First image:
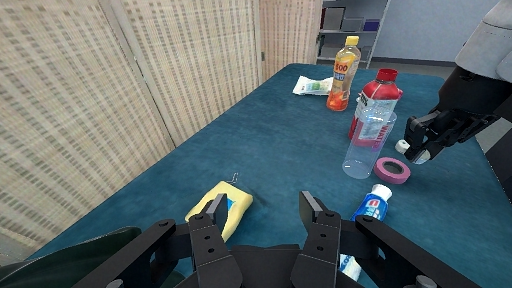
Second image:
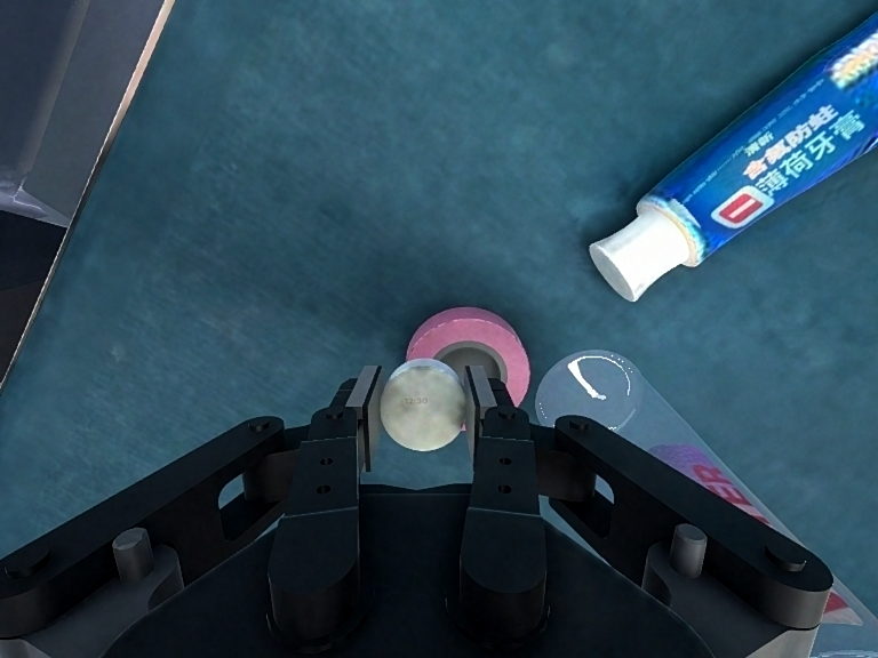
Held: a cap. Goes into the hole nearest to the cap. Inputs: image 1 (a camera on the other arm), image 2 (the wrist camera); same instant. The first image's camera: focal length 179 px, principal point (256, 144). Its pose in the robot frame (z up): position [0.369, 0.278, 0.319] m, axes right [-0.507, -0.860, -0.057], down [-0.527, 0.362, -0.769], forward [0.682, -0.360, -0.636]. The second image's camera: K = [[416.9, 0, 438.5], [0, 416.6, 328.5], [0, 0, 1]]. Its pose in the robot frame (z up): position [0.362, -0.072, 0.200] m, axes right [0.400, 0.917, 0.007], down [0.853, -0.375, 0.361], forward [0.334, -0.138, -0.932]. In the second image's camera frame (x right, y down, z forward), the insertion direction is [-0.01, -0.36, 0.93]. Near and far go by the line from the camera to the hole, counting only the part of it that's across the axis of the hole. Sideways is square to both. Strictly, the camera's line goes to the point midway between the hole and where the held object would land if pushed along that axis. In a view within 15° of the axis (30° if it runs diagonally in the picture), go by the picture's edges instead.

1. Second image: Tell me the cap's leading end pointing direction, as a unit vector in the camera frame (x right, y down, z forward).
[-0.01, -0.09, 1.00]
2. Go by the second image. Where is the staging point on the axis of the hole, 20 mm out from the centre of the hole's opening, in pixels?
(470, 399)
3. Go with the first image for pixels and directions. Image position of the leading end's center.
(414, 157)
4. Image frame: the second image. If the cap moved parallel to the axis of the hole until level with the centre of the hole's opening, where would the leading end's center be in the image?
(426, 357)
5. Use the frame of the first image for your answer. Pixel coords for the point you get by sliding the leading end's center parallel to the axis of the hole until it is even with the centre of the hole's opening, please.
(405, 170)
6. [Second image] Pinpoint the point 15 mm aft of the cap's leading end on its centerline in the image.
(423, 407)
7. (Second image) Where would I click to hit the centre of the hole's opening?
(466, 378)
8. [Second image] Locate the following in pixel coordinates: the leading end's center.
(424, 397)
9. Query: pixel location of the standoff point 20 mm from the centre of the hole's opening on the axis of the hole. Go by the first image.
(397, 160)
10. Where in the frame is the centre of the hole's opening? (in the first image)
(392, 167)
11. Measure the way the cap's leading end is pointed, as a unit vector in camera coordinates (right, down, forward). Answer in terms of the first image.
[0.02, 0.57, 0.82]
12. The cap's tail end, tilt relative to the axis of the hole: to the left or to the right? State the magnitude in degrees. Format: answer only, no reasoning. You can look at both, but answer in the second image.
right, 1°
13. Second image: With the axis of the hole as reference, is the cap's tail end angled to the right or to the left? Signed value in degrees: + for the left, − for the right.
-1
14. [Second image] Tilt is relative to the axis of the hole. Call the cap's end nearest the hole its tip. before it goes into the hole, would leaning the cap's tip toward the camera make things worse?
no
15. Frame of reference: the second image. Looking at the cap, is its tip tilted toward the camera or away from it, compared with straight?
away
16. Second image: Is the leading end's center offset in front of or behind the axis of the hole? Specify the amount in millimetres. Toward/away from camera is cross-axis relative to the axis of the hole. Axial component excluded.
in front, 12.6 mm
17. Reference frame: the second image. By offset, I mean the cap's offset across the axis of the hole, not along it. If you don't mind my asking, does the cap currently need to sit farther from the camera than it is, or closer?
farther
